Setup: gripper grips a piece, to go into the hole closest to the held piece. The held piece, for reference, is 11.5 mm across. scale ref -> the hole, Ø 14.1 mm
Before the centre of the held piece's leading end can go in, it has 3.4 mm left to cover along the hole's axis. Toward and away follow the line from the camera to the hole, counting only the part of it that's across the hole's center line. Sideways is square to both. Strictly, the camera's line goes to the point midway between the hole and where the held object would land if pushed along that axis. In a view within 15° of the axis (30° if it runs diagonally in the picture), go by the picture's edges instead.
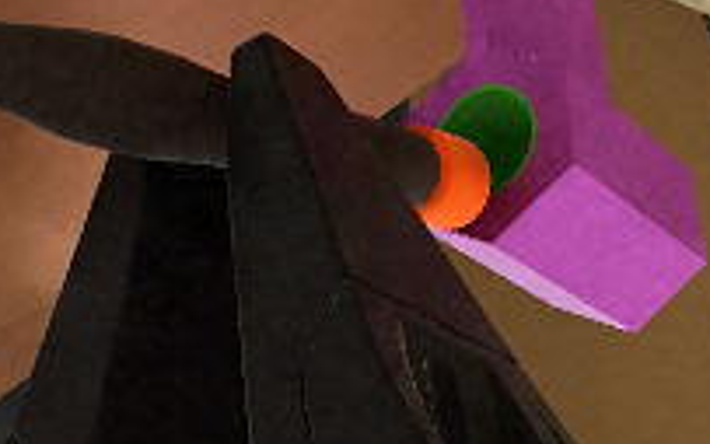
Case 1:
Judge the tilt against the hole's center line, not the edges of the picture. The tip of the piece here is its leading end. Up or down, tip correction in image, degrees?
Down 8°
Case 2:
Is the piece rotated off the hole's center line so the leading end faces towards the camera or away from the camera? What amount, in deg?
12° away
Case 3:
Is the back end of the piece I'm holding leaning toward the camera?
Yes.
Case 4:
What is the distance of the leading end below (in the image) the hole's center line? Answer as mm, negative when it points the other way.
6.6
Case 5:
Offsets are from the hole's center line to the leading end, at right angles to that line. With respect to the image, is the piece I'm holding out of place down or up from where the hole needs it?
down
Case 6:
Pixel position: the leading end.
(453, 183)
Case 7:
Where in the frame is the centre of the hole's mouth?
(483, 140)
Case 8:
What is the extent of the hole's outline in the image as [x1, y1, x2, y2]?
[437, 89, 531, 193]
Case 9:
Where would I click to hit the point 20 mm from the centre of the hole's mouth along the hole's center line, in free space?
(397, 79)
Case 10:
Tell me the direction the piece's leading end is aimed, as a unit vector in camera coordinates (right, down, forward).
[0.48, 0.28, 0.83]
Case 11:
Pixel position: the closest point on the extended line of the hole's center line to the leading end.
(470, 131)
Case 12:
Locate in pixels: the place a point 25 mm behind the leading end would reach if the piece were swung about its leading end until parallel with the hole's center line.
(336, 108)
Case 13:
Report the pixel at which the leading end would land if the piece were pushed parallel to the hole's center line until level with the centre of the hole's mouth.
(467, 192)
